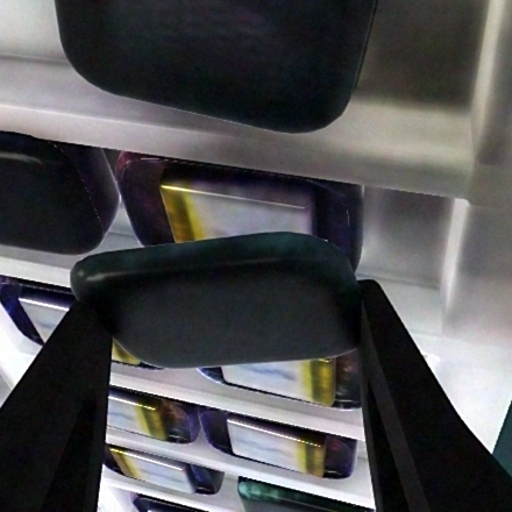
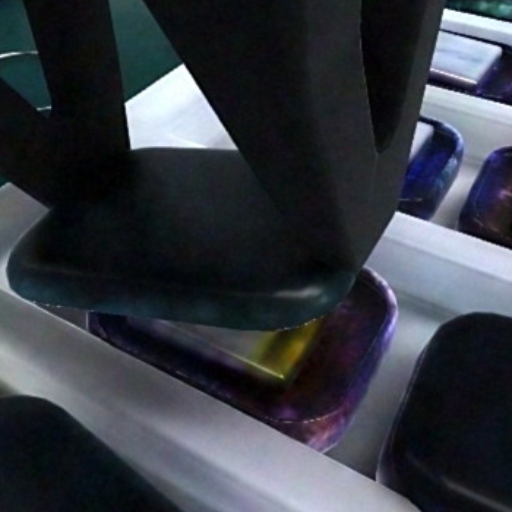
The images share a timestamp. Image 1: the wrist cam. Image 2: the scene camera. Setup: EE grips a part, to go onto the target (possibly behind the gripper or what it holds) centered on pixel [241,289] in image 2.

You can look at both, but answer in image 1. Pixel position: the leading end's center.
[224, 301]
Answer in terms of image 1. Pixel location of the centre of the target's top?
[238, 237]
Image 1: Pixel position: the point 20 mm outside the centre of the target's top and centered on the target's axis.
[211, 334]
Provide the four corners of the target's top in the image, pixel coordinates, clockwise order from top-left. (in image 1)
[154, 185], [310, 206], [315, 286], [177, 263]
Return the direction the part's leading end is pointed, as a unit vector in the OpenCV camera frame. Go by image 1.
[0.06, -0.71, 0.70]
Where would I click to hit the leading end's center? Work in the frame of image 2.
[197, 227]
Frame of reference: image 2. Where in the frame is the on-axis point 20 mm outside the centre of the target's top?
[244, 189]
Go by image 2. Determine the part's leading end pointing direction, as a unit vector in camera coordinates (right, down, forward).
[0.12, 0.77, 0.62]
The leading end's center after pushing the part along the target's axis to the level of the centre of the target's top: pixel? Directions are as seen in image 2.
[201, 314]
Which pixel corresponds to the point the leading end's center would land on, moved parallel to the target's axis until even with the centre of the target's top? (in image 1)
[248, 214]
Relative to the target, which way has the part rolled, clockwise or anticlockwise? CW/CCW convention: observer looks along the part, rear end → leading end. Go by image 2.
anticlockwise
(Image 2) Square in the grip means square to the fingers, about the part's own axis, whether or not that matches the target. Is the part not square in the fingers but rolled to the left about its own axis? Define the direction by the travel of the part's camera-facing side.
no
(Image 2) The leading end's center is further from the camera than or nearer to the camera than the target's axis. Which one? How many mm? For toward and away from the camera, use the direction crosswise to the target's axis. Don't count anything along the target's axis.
nearer, 5.6 mm
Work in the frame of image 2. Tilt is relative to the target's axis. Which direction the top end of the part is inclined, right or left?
It is inclined to the left.
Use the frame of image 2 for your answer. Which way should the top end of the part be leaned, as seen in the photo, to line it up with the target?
Right
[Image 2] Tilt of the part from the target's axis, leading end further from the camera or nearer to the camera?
nearer
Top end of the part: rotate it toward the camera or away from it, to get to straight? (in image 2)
Toward
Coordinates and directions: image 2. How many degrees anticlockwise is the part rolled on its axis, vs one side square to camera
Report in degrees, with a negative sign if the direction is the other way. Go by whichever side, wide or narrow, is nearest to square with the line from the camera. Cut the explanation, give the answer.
-27.4
